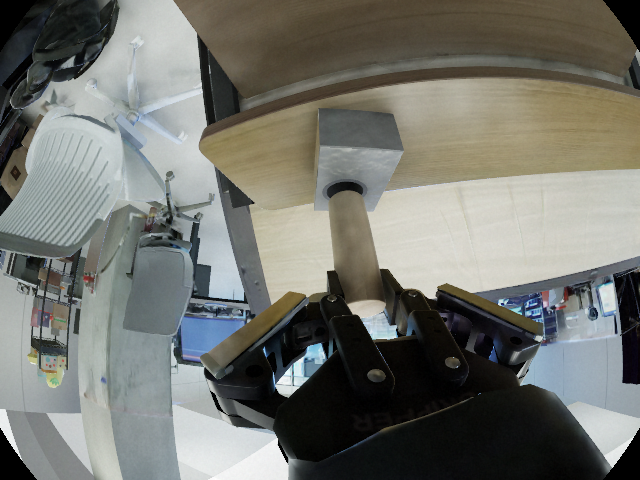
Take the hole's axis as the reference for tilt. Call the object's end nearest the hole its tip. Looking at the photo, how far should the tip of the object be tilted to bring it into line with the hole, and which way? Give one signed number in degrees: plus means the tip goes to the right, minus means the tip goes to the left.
4°
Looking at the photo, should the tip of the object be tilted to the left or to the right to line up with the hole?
To the right.
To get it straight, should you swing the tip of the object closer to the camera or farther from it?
closer
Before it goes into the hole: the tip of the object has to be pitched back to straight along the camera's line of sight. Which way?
Toward the lens
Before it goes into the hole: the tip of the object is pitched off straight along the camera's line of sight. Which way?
Away from the lens
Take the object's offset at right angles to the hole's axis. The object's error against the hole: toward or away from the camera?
Toward
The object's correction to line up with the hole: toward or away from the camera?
Away
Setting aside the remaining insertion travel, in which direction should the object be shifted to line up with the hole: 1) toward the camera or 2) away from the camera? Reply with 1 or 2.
2
